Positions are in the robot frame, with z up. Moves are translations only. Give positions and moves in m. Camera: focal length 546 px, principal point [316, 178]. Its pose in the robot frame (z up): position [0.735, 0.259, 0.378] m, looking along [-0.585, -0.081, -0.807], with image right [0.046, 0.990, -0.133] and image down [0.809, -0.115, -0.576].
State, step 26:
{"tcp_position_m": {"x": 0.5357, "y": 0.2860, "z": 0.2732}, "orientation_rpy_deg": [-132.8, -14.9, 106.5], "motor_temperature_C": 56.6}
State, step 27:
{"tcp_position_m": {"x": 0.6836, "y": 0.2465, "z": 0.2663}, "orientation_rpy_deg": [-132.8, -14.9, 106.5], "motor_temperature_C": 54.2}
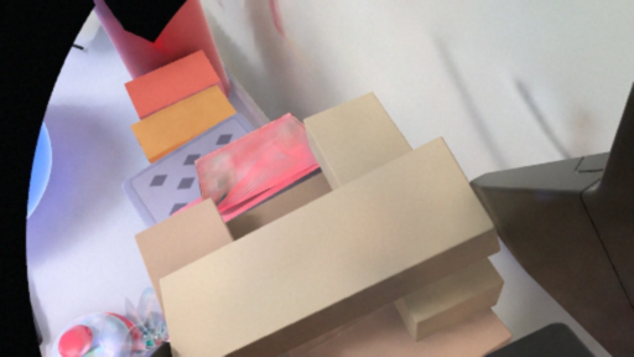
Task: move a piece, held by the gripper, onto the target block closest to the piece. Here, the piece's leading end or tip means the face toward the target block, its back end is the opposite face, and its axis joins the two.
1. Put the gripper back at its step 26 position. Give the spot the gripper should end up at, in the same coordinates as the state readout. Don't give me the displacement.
{"x": 0.5357, "y": 0.2860, "z": 0.2732}
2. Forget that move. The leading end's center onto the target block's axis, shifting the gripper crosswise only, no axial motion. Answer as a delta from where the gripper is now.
{"x": -0.0074, "y": -0.0042, "z": 0.0000}
